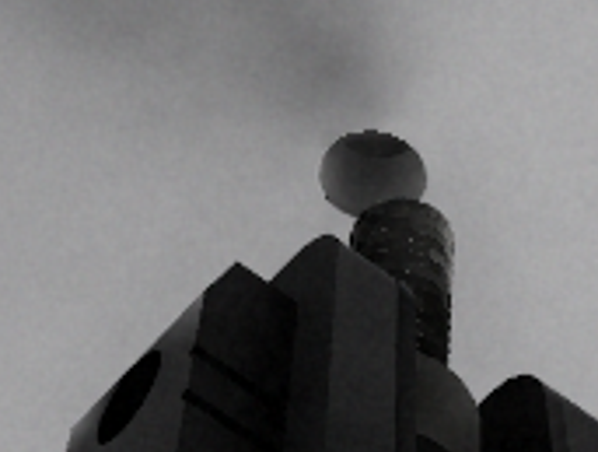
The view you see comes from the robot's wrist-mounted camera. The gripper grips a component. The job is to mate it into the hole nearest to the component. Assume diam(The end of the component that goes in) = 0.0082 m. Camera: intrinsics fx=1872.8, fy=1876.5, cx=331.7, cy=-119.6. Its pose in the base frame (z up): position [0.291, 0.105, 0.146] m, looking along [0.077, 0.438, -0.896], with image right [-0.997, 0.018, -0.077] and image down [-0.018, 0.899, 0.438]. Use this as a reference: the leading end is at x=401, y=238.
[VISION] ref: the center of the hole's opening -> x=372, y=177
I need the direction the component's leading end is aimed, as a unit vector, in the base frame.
[-0.01, 0.00, -1.00]

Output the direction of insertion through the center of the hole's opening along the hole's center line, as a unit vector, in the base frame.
[0.00, 0.00, -1.00]

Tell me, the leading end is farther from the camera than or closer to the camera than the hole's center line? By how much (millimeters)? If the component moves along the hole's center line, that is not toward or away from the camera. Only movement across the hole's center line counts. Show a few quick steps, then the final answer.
Leading end at x=401, y=238, hole at x=372, y=177
Gap along the axis ≈ 10.2 mm
Pushed straight in, it lands at x=407, y=164
Its miss has a component of 15.6 px closer to the camera
Scale that way ≈ 9.89 px/mm
Offset = 15.6 / 9.89 = 1.6 mm
So: closer, 1.6 mm

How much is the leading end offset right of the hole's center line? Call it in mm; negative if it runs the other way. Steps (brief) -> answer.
Leading end at x=401, y=238, hole at x=372, y=177
Gap along the axis ≈ 10.2 mm
Pushed straight in, it lands at x=407, y=164
Its miss has a component of 33.8 px right
Scale that way ≈ 11.91 px/mm
Offset = 33.8 / 11.91 = 2.8 mm
So: 2.8

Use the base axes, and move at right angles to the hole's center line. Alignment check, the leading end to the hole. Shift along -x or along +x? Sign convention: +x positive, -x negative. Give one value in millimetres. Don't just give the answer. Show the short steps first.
Move right ≈ -2.8 mm, along [-1.00, 0.08, 0.00]
Move farther from the camera ≈ 1.6 mm, along [0.08, 1.00, 0.00]
x: -2.8 × -1.0 + 1.6 × 0.08 = 2.9 mm
So: 2.9

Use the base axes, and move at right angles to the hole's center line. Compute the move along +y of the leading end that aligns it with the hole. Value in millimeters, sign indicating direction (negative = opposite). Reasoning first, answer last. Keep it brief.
Move right ≈ -2.8 mm, along [-1.00, 0.08, 0.00]
Move farther from the camera ≈ 1.6 mm, along [0.08, 1.00, 0.00]
y: -2.8 × 0.08 + 1.6 × 1.0 = 1.4 mm
So: 1.4

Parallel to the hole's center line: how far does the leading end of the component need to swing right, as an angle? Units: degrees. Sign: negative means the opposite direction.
0

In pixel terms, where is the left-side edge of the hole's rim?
x=319, y=172

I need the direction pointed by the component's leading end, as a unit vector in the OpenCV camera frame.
[0.08, -0.44, 0.90]
